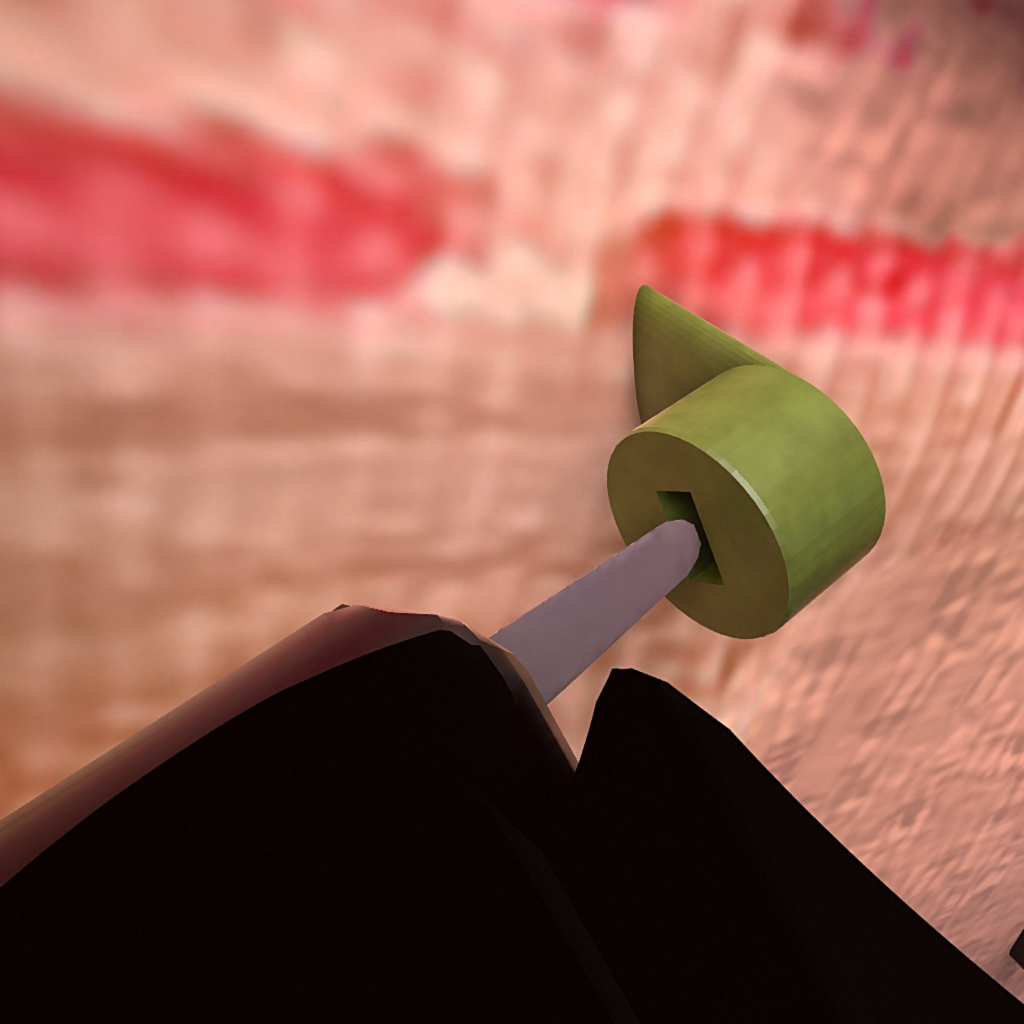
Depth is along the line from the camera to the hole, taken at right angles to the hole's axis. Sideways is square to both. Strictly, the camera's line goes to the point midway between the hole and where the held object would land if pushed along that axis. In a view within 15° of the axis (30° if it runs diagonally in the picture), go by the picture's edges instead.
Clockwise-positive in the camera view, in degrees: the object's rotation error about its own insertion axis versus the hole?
-5.8°
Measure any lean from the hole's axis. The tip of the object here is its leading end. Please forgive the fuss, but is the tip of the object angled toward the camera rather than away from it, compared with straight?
Yes
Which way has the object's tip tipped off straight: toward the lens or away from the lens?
Toward the lens, by 5.6°.
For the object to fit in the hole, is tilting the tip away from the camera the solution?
Yes
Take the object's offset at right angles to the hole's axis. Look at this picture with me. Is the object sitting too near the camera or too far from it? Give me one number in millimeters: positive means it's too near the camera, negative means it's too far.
+5 mm
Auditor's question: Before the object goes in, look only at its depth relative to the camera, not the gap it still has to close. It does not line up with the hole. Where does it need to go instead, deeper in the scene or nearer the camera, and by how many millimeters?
Deeper in the scene, 5 mm
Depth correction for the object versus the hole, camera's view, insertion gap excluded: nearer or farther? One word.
farther
